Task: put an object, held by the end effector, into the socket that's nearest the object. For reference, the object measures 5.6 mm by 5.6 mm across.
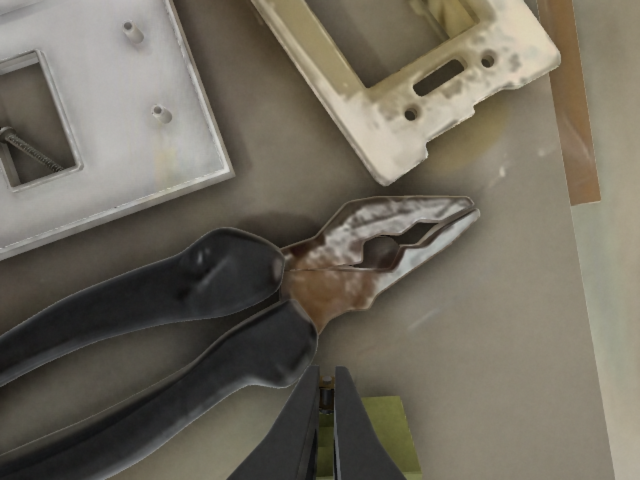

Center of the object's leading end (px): [327, 411]
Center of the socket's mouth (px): [328, 429]
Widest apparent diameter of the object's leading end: 18 px
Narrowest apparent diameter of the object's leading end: 12 px
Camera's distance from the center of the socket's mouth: 12.8 cm
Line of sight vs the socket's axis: 37.8°
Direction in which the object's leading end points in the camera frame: [0.01, 0.98, 0.22]
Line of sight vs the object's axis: 53.2°
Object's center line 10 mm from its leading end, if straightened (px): [326, 385]
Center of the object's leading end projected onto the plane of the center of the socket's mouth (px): [327, 439]

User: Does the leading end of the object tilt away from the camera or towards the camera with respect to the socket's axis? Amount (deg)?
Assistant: 13.2° towards

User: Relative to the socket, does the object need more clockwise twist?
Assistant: No.

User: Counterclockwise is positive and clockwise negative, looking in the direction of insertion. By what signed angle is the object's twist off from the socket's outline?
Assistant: -10.4°

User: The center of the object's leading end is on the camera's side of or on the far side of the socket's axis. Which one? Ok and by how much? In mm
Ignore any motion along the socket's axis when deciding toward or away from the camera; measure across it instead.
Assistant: 3.2 mm to the camera's side

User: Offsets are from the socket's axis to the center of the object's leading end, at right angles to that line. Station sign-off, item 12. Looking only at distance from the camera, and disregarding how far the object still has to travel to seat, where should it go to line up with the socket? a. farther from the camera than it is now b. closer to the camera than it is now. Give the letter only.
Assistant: a
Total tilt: 13.2°
